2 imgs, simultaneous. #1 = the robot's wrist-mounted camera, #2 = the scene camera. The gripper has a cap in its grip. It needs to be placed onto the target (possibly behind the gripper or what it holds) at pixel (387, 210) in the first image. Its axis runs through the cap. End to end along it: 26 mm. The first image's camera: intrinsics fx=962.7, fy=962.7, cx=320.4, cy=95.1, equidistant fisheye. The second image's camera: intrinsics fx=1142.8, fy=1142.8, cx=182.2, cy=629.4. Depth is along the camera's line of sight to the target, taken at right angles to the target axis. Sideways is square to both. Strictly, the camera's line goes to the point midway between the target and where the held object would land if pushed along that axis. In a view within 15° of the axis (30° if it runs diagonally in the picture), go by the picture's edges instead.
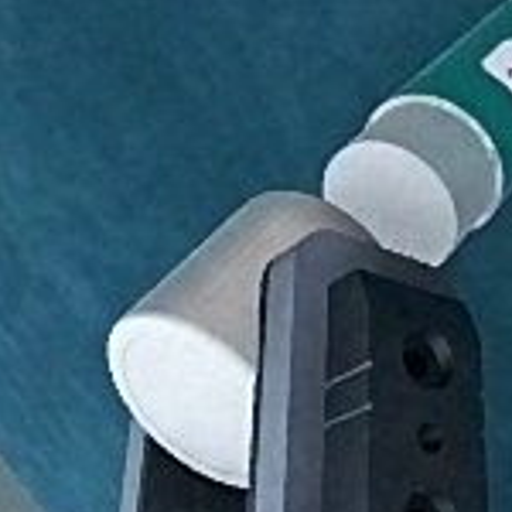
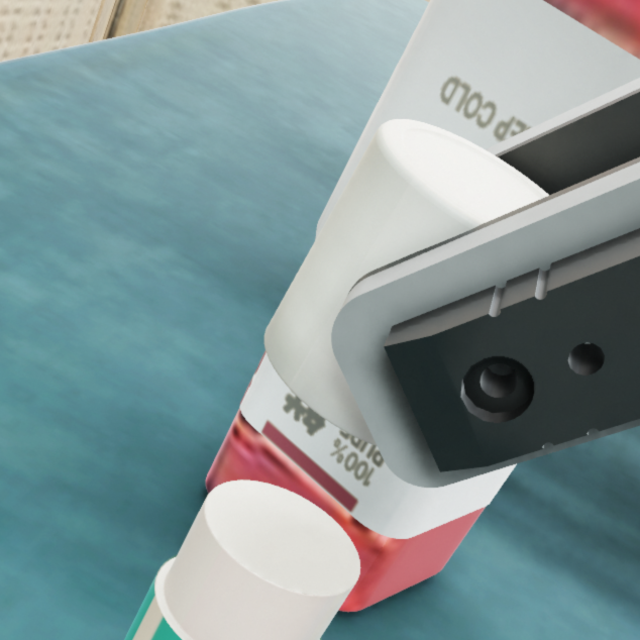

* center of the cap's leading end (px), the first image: [315, 275]
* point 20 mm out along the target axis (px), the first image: [313, 283]
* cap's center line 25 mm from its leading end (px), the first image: [199, 403]
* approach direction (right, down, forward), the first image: [0.53, -0.38, 0.76]
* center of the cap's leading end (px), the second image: [358, 383]
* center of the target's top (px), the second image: [284, 534]
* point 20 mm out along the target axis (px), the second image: [356, 406]
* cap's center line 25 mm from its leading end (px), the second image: [481, 192]
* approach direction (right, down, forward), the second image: [-0.37, 0.69, 0.62]
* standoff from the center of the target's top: 21 mm
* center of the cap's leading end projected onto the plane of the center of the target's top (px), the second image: [281, 520]
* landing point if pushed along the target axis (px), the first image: [395, 197]
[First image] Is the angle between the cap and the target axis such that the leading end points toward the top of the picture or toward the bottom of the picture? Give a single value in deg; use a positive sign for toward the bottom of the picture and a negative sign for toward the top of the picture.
-3
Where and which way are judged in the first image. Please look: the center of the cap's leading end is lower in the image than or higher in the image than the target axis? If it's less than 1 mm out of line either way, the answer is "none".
none
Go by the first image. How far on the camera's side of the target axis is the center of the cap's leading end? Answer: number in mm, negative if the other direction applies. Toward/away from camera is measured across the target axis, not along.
3
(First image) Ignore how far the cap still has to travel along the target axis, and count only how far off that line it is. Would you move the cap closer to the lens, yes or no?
No
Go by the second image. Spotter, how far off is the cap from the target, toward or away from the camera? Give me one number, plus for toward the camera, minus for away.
-3 mm
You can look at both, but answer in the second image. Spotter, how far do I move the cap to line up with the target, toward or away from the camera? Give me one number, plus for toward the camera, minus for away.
+3 mm
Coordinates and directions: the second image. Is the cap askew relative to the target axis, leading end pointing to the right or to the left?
left
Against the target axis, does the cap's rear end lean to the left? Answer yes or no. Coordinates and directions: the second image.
no
